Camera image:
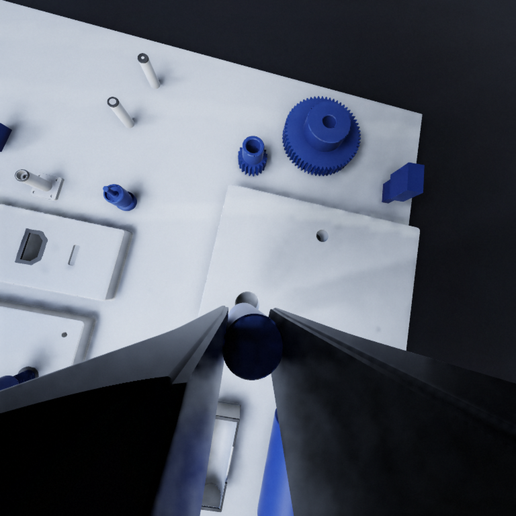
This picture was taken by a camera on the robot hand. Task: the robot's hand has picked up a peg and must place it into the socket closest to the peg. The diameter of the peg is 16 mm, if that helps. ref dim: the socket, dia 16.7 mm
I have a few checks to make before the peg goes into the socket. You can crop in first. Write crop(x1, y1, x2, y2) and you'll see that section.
crop(190, 240, 350, 400)
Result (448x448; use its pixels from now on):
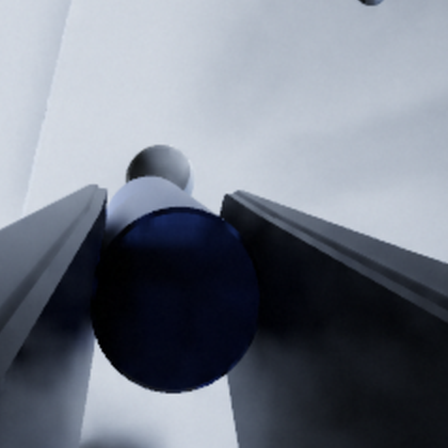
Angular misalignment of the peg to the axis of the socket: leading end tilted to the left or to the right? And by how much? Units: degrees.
Left, 3.4°
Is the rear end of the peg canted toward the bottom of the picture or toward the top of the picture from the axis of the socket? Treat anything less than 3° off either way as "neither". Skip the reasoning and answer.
Up
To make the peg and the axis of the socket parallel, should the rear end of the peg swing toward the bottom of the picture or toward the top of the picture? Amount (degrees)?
Down, 5.3°
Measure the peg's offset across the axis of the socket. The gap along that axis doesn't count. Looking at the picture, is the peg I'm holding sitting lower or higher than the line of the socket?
lower
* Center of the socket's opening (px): (160, 179)
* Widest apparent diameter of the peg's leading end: 91 px
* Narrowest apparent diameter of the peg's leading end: 86 px
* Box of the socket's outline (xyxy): [125, 144, 194, 214]
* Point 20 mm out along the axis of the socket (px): (162, 195)
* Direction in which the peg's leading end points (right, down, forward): [-0.13, 0.18, 0.97]
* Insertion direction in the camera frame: [-0.08, 0.09, 0.99]
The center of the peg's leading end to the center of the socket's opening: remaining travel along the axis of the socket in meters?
Can't tell exactly from nearly end-on: roughly 0.0200 to 0.0340 m. A side view would help.
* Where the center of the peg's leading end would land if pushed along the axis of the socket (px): (149, 190)
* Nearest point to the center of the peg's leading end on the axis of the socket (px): (163, 206)
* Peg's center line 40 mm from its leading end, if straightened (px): (147, 311)
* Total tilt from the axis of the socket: 6.3°
